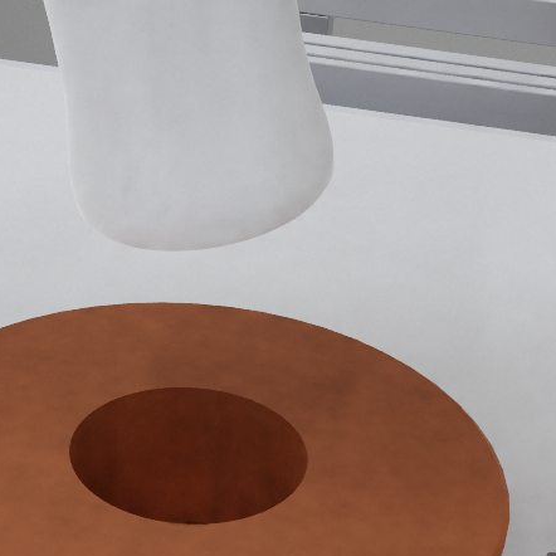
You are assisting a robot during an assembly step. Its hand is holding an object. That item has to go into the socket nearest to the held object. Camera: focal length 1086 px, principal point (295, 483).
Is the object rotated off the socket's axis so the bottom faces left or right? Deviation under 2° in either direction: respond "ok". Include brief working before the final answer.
Bottom at (207, 189)
20 mm back along its center line: (174, 15)
If it were straight, that would be at (217, 9)
The difference has a component of 42.0 px left
At about 9.51 px/mm, that's 42.0 / 9.51 = 4.4 mm
Its top leans asin(4.4 / 20) = 13° that way, so its bottom points right
=> right
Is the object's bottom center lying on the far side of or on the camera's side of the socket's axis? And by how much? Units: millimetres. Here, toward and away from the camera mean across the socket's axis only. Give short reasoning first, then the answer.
Bottom at (207, 189), socket at (190, 449)
Gap along the axis ≈ 35.3 mm
Pushed straight in, it lands at (193, 437)
Its miss has a component of 12.5 px away from the camera
Scale that way ≈ 4.19 px/mm
Offset = 12.5 / 4.19 = 3.0 mm
=> 3.0 mm to the far side
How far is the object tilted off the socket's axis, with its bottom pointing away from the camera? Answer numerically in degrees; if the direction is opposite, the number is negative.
6
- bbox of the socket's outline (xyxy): [69, 387, 307, 523]
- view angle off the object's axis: 64°
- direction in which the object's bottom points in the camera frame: [0.12, 0.73, 0.67]
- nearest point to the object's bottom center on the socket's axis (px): (203, 198)
